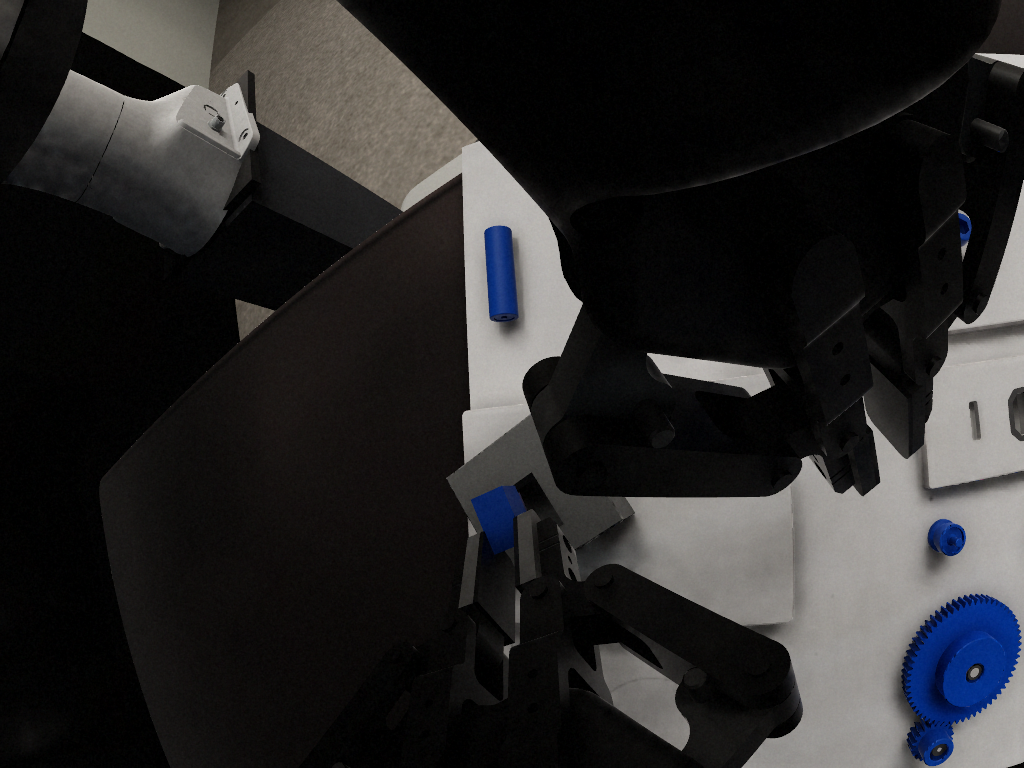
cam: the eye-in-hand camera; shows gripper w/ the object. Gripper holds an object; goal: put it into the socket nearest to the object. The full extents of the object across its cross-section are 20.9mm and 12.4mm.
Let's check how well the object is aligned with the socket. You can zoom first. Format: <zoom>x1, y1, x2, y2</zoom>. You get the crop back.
<zoom>450, 440, 600, 590</zoom>
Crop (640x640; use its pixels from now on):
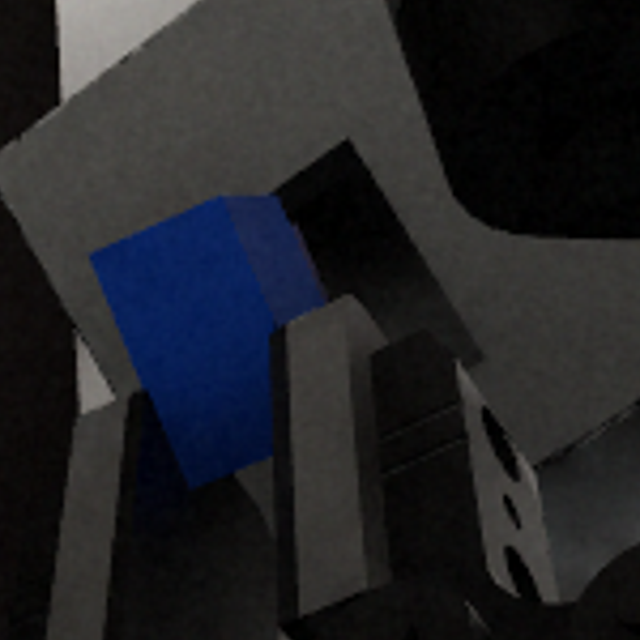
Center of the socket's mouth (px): [349, 292]
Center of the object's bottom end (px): [292, 324]
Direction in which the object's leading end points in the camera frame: [0.29, 0.19, 0.94]
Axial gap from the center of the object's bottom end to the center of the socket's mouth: 14 mm
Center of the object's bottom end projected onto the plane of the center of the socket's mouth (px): [351, 308]

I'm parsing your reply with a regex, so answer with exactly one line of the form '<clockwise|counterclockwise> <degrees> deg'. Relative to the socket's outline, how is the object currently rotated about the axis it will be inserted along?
clockwise 9.0 deg

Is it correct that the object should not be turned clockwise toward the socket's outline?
Yes

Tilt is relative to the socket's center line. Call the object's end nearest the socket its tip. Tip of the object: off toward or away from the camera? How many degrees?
Away, 9.4°

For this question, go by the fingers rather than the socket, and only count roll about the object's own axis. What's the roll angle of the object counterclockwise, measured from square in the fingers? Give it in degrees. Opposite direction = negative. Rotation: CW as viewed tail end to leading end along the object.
-1.1
